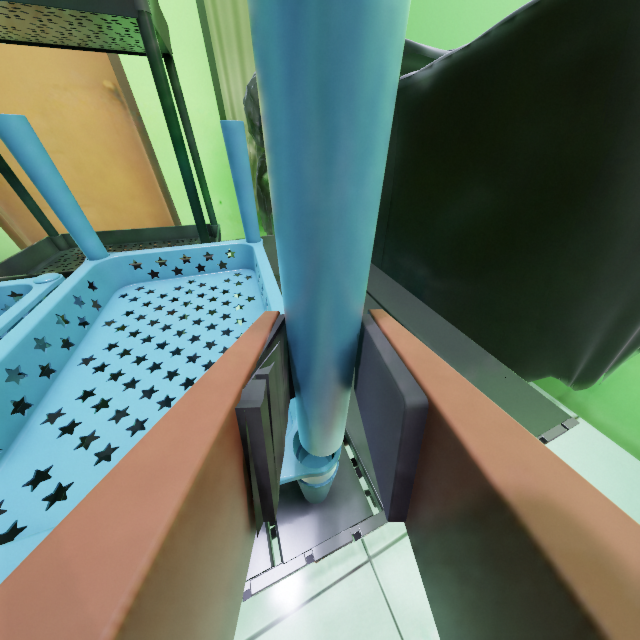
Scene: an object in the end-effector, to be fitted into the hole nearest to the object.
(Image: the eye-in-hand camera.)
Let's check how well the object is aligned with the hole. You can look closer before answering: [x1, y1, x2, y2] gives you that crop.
[210, 300, 480, 570]
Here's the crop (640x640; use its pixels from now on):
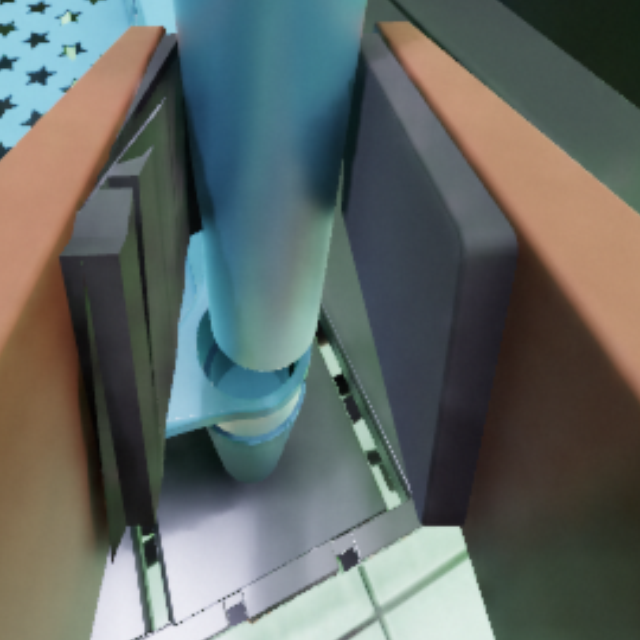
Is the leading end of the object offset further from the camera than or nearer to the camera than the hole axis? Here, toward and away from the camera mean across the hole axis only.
Nearer
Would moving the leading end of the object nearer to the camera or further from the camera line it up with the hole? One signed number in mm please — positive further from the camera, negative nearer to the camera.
+1.9
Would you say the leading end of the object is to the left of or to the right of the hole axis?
Right
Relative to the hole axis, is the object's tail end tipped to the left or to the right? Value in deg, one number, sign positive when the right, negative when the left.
0
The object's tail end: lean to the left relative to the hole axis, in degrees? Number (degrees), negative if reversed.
0
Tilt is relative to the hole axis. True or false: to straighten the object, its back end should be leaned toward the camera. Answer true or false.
true
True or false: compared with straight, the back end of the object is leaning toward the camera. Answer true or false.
false
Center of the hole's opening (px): (248, 337)
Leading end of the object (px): (263, 318)
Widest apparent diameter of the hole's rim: 113 px
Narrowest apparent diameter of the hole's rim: 104 px
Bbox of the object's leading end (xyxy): [211, 270, 316, 375]
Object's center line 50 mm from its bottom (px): (267, 80)
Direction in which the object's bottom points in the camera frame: [-0.01, 0.83, 0.56]
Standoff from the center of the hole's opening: 12.8 mm
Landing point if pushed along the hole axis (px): (263, 349)
